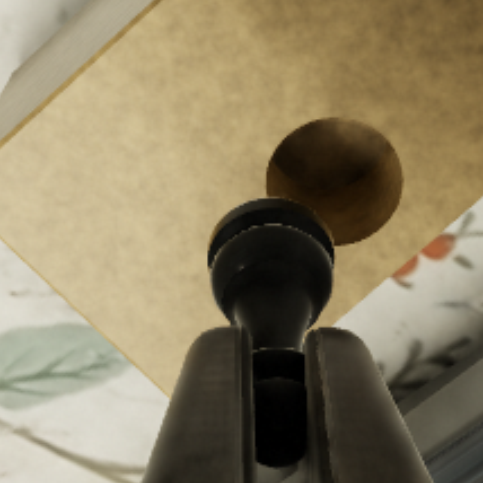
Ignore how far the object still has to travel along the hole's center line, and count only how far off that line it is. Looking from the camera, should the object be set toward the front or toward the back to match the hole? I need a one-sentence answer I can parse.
It should be set toward the back.
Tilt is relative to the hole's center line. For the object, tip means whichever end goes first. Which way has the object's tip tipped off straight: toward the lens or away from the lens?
Toward the lens, by 10°.
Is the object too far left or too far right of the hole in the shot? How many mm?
Left, 7.4 mm
